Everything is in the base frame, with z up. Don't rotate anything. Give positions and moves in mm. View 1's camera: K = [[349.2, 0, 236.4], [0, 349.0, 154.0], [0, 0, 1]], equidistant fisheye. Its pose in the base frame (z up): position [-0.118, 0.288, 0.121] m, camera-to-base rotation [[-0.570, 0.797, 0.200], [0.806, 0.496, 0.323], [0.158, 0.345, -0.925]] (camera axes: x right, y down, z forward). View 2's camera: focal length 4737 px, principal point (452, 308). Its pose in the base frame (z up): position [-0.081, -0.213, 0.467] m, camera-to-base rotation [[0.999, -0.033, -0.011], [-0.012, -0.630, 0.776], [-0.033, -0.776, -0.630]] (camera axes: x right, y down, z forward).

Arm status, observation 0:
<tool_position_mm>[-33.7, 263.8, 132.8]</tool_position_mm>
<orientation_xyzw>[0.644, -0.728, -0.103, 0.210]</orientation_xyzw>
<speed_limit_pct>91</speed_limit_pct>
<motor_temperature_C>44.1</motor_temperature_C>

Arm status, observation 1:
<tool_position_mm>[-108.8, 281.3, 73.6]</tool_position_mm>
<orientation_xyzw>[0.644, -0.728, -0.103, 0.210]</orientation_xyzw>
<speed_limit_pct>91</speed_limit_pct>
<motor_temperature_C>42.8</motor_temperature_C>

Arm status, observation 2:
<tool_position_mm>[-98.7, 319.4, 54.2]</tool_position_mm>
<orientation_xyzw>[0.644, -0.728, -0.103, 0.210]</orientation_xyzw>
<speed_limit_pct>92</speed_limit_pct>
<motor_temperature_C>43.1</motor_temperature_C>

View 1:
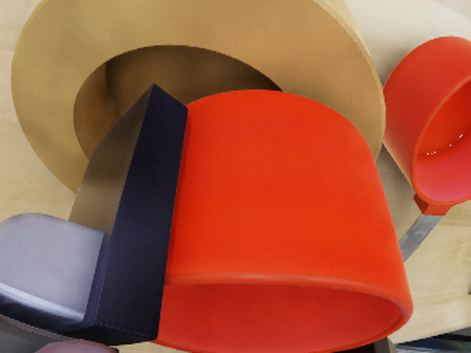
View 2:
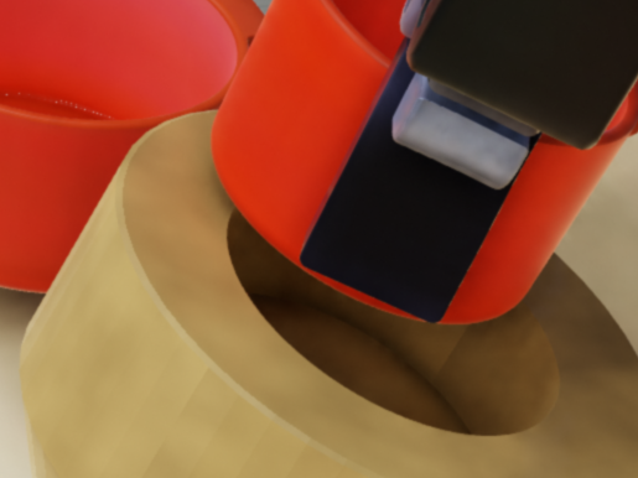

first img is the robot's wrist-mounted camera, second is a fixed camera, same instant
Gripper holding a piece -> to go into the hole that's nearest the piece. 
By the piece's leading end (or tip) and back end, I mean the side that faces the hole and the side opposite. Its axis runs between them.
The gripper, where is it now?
[-98.7, 319.4, 54.2]
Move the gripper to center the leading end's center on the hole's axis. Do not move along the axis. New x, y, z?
[-93.3, 303.7, 52.6]
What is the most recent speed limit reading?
92%
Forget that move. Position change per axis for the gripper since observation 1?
[10.1, 38.1, -19.4]
